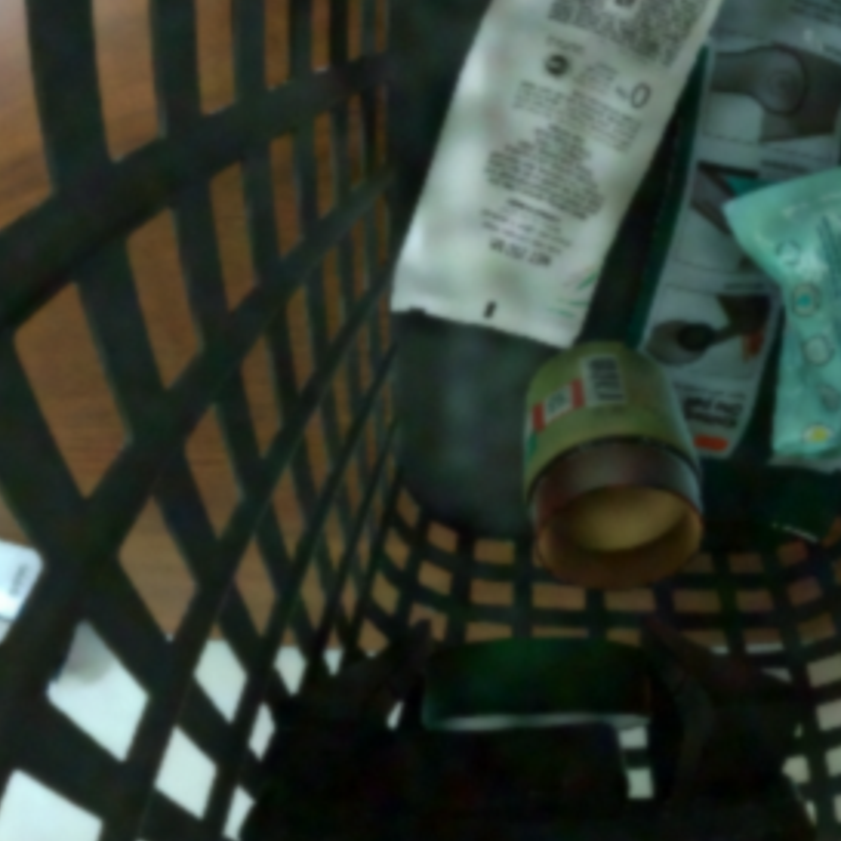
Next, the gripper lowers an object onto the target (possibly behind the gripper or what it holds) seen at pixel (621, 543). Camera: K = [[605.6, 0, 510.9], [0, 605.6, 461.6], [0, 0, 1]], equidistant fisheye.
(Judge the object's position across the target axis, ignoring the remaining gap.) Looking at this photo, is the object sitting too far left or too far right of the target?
It's sitting too far left.
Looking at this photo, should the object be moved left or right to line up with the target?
It should be moved right.
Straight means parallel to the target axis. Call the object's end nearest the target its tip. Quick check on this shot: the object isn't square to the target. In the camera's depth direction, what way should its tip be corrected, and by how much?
Away from the camera, 15°
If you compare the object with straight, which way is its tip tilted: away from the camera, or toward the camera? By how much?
Toward the camera, 15 degrees
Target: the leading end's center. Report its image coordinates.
(536, 664)
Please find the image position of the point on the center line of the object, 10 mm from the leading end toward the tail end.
(536, 696)
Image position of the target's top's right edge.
(705, 535)
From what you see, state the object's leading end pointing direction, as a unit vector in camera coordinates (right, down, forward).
[-0.01, -0.85, 0.53]
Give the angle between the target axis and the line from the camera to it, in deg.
52°
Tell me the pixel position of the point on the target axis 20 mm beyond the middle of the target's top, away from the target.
(627, 591)
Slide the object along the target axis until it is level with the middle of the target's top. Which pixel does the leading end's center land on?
(534, 552)
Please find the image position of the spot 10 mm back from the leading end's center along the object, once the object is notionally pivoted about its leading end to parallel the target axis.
(536, 694)
